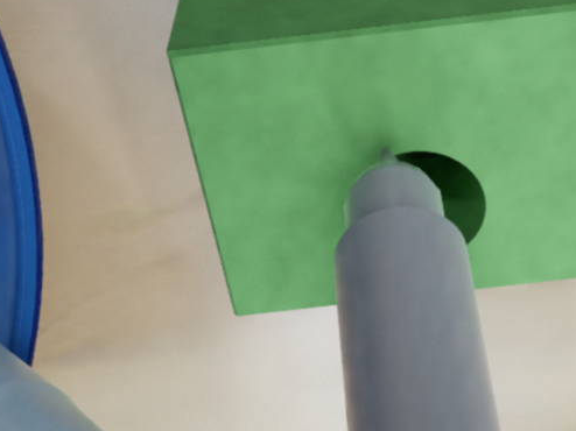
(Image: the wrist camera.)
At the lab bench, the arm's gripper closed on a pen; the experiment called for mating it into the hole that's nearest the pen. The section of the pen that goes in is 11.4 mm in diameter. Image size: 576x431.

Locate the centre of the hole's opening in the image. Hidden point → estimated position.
(419, 208)

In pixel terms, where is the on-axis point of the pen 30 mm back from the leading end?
(417, 384)

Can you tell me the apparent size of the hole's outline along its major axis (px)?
134 px

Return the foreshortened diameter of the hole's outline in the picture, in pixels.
110 px

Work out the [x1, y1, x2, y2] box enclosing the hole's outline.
[352, 151, 485, 261]

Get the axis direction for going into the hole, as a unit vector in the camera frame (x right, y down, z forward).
[-0.05, -0.59, 0.80]

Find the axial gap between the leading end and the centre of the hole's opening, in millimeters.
0.2 mm

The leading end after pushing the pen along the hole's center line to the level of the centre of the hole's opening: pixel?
(385, 151)

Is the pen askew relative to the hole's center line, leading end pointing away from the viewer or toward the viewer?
Toward

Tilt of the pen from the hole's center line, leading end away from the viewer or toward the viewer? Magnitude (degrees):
Toward, 4.8 degrees

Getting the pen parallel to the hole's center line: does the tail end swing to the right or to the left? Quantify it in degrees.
Left, 4.7 degrees

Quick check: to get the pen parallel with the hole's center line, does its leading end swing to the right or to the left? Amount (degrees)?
Right, 4.7 degrees

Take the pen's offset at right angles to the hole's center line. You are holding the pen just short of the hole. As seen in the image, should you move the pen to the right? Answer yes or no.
Yes

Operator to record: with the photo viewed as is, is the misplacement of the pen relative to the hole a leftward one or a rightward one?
Leftward

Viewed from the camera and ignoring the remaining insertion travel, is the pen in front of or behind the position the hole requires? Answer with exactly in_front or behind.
in_front

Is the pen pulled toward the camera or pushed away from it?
pulled

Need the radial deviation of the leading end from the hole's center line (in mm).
7.1 mm
